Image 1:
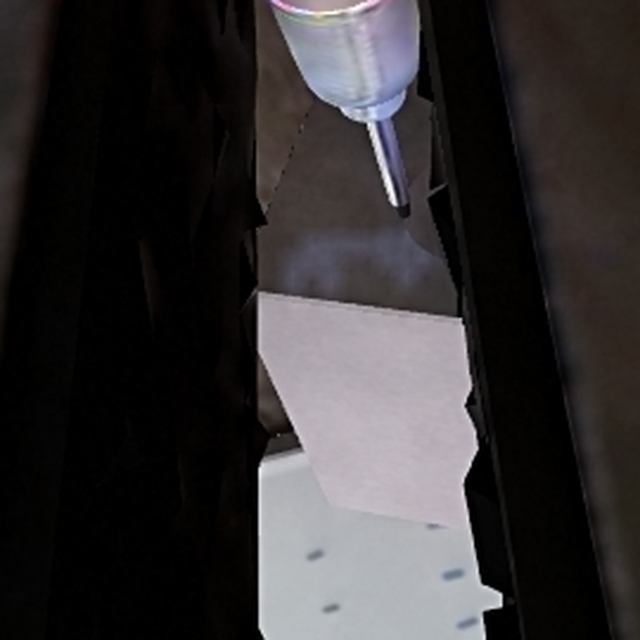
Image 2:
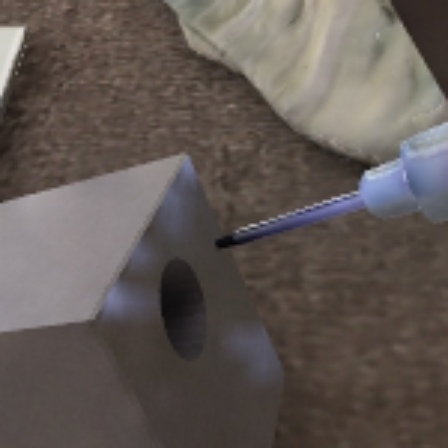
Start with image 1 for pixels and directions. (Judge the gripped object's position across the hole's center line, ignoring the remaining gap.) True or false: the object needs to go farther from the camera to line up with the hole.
True
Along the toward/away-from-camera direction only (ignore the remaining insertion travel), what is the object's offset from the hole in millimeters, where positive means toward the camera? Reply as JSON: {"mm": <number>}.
{"mm": 4}
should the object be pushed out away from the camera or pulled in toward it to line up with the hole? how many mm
pushed out away from the camera, 4 mm
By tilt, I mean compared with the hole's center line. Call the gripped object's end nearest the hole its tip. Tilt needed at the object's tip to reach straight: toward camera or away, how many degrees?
Toward, 10°
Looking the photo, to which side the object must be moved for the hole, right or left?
Right
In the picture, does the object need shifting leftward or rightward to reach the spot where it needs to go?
It needs shifting rightward.
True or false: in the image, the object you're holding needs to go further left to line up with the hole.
False
